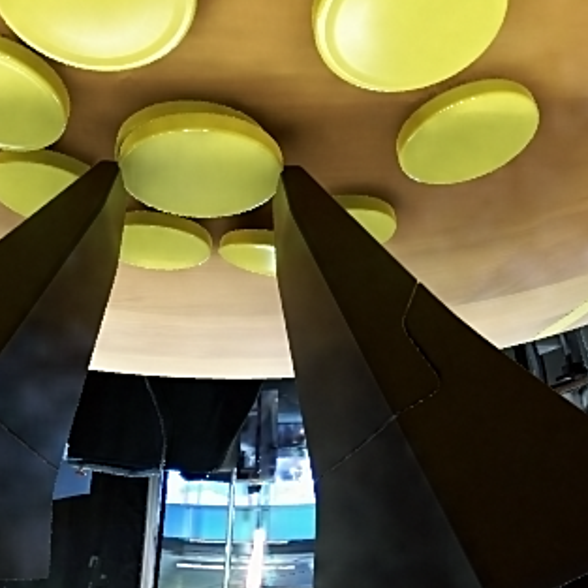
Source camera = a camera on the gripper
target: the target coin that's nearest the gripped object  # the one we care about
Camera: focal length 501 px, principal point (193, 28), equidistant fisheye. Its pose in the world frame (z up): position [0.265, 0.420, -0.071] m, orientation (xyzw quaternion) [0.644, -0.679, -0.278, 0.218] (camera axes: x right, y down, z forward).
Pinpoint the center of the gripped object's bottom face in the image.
(200, 162)

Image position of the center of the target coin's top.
(191, 165)

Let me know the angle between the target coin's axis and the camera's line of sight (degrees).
57

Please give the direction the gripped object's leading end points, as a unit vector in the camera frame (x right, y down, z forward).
[0.05, -0.65, 0.76]

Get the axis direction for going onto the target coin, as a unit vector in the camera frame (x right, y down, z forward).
[0.06, -0.66, 0.75]

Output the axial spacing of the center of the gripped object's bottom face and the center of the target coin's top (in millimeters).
1

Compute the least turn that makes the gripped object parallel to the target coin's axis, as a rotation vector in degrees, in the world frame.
[-1, -1, 0]

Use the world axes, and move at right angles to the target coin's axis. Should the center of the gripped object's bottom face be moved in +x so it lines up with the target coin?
No

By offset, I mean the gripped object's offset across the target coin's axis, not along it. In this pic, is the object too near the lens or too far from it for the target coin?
Too near

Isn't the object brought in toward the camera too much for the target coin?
Yes

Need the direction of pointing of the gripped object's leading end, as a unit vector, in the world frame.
[-0.01, 0.02, -1.00]

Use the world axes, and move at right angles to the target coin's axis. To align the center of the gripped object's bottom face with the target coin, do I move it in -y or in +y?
+y
